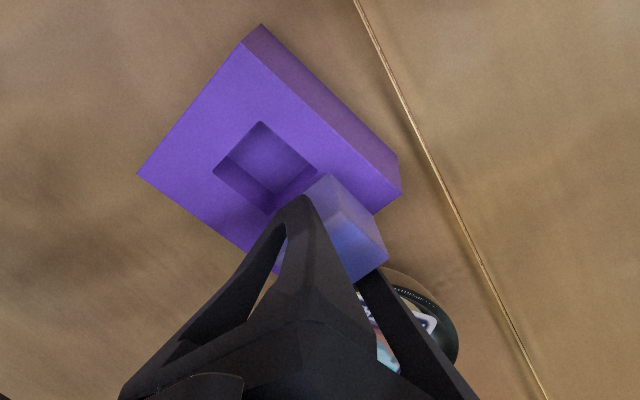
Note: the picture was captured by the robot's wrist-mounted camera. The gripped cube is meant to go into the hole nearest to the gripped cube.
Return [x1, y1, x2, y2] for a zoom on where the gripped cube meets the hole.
[180, 80, 490, 390]
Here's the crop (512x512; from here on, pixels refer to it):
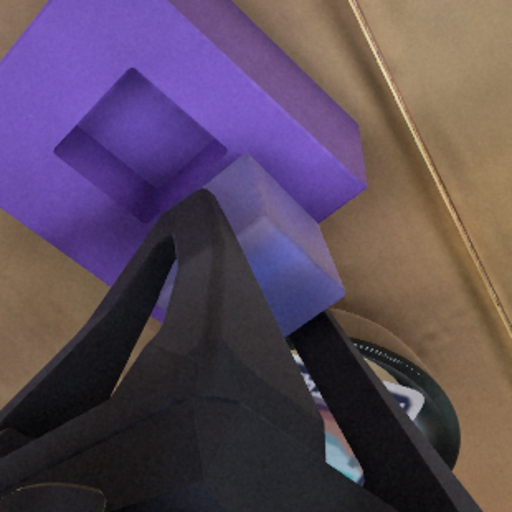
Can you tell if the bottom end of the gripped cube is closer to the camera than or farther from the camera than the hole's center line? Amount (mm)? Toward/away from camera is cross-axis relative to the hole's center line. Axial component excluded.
10 mm farther
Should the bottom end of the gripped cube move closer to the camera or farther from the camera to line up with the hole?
Closer
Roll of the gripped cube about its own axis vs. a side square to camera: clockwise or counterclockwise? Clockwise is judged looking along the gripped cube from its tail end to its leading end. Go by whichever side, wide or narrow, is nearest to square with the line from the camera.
Counterclockwise
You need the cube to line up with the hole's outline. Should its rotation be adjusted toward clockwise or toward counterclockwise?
It should be adjusted toward counterclockwise.
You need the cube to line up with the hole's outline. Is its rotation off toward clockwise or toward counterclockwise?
It's off toward clockwise.
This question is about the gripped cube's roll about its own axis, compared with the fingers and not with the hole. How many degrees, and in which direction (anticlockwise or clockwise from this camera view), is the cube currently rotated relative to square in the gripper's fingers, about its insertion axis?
2°, clockwise
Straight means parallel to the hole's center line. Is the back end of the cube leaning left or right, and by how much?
Right, 11°
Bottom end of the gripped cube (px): (236, 225)
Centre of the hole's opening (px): (139, 151)
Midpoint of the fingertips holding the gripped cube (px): (231, 242)
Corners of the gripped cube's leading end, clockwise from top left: (150, 227), (246, 149), (319, 223), (227, 291)
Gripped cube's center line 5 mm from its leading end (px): (238, 237)
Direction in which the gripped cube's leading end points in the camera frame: [-0.11, -0.52, 0.85]
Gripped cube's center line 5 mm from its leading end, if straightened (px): (234, 237)
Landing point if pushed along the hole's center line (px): (237, 212)
